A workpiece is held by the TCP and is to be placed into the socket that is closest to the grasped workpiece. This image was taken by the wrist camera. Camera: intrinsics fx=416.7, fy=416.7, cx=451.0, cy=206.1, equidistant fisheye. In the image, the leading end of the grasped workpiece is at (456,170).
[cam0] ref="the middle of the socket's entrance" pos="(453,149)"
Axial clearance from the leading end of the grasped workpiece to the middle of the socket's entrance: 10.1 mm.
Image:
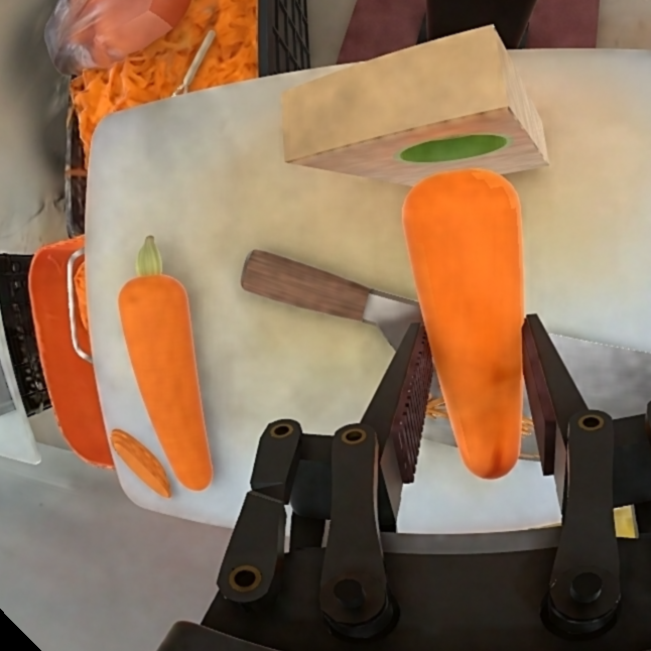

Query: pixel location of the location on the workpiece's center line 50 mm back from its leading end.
(471,296)

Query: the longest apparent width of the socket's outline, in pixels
109 px

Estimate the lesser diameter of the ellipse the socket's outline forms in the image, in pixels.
23 px

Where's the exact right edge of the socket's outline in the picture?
(507,142)

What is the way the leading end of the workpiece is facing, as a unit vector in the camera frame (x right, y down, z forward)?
[-0.13, -0.99, -0.07]

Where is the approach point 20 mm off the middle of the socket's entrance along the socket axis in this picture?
(460,198)

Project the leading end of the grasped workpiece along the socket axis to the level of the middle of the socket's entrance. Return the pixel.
(452,145)

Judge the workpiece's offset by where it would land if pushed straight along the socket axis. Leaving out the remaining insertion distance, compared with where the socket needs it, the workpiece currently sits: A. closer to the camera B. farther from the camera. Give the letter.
A

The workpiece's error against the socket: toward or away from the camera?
Toward

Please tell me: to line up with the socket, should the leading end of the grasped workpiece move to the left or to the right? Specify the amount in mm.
Right, 0.2 mm

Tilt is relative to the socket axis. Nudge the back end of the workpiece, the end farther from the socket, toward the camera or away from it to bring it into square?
Toward the camera

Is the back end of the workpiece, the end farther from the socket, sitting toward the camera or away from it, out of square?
Away from it

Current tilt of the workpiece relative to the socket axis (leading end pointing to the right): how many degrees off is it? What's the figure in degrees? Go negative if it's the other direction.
1
